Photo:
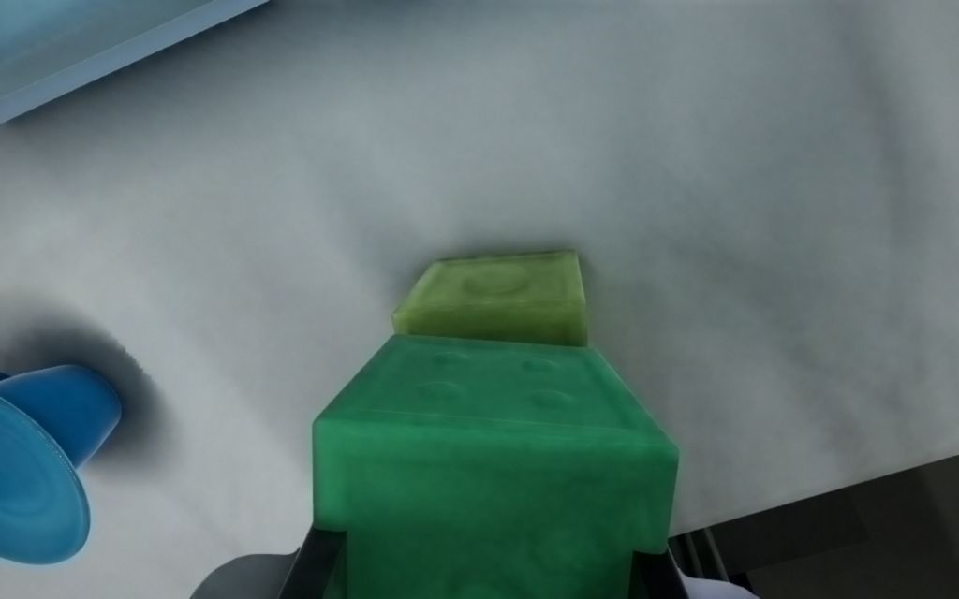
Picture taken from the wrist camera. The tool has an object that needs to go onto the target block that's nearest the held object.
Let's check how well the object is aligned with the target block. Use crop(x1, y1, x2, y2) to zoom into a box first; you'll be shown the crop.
crop(260, 129, 730, 599)
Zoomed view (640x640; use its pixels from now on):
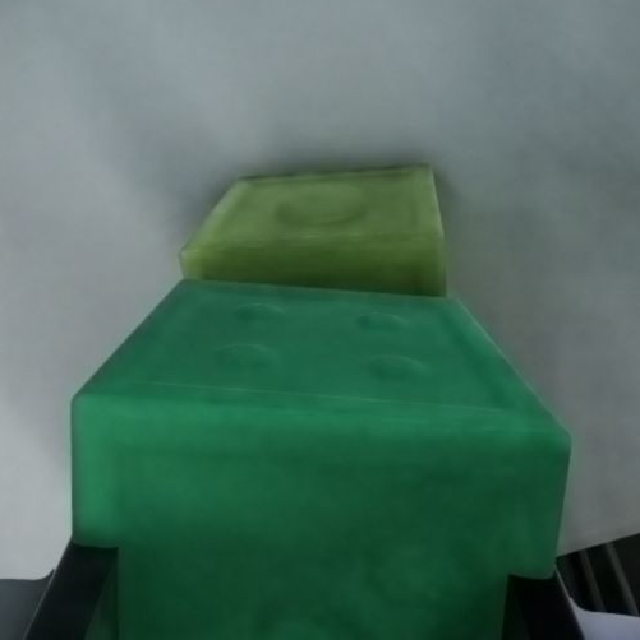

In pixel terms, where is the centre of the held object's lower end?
(311, 417)

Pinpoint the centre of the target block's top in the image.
(319, 360)

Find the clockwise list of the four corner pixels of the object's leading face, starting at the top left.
(179, 276), (464, 296), (434, 549), (171, 528)

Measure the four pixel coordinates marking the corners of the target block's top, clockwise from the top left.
(174, 251), (445, 238), (453, 461), (218, 458)

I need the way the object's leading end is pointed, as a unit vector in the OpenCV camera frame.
[0.03, -0.18, 0.98]

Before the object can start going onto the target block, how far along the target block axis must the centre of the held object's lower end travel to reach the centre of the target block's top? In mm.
12.2 mm

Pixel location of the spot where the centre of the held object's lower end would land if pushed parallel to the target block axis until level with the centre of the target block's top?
(318, 380)

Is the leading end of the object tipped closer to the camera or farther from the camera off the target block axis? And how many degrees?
Farther, 13°

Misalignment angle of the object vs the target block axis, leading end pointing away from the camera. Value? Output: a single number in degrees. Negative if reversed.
13

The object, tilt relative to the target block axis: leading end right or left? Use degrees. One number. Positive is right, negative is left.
-4

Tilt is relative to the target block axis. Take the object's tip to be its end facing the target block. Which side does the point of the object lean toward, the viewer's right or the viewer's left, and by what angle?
The viewer's left, 4°

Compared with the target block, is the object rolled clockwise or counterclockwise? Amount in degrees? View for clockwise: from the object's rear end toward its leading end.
Clockwise, 10°

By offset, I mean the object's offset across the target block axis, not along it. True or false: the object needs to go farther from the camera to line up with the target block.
False

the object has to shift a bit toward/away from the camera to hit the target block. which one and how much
toward, 5.1 mm

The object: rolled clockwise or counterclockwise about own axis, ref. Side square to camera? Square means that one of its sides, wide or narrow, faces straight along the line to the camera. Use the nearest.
Clockwise
